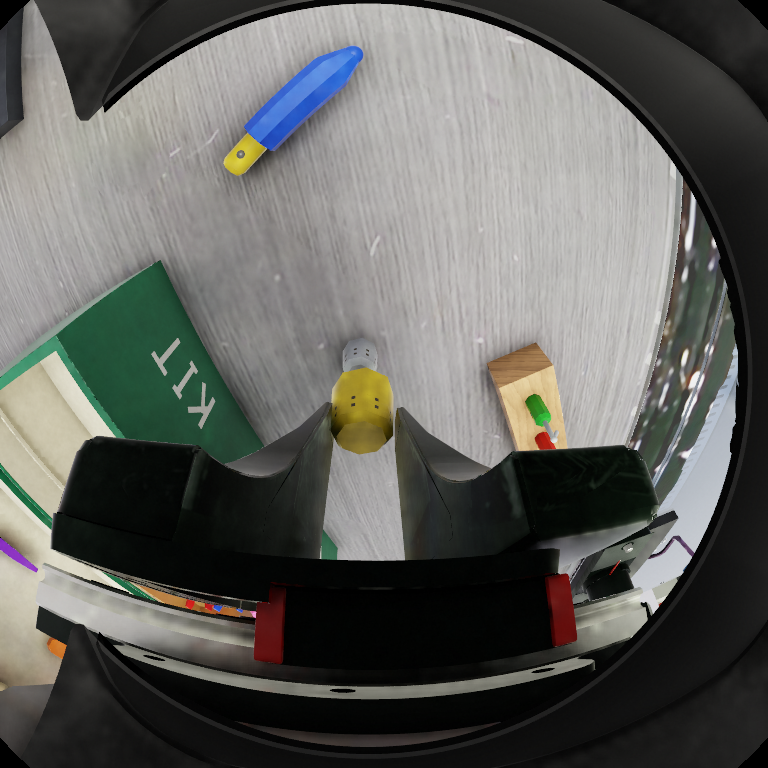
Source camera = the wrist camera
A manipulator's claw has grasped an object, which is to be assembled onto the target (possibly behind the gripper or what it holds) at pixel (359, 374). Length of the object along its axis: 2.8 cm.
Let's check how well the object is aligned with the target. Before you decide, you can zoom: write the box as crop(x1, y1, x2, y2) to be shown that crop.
crop(300, 330, 450, 480)
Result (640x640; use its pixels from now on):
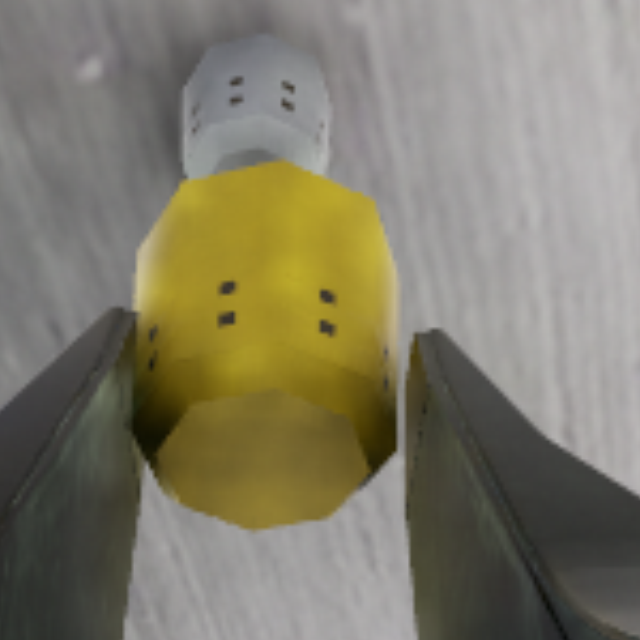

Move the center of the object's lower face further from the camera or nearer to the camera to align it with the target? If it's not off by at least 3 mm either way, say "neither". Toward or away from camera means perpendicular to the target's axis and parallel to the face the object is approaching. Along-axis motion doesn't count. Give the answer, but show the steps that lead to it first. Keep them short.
Leading end at (268, 261), target at (253, 188)
Gap along the axis ≈ 20.0 mm
Pushed straight on, it lands at (270, 158)
Its miss has a component of 30.8 px nearer to the camera
Scale that way ≈ 7.3 px/mm
Offset = 30.8 / 7.3 = 4.2 mm
Answer: Further

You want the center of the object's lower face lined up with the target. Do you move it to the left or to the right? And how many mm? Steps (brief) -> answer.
Leading end at (268, 261), target at (253, 188)
Gap along the axis ≈ 20.0 mm
Pushed straight on, it lands at (270, 158)
Its miss has a component of 16.1 px to the right
Scale that way ≈ 8.7 px/mm
Offset = 16.1 / 8.7 = 1.9 mm
Answer: Left, 1.9 mm

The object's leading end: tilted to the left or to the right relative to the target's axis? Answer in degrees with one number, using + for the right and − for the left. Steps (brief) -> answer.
Leading end at (268, 261)
20 mm back along its center line: (264, 400)
If it were straight, that would be at (266, 388)
The difference has a component of 1.4 px to the left
At about 10.7 px/mm, that's 1.4 / 10.7 = 0.1 mm
Its rear end leans asin(0.1 / 20) = 0° that way
Answer: 0

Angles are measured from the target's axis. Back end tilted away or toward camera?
away

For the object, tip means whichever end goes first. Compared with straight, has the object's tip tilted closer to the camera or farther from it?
Closer to the camera.

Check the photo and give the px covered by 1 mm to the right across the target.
8.6

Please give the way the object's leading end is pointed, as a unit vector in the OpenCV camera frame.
[-0.03, -0.63, 0.77]

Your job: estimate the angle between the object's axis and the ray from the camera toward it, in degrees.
41°

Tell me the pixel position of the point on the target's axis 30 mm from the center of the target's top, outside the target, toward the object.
(248, 354)
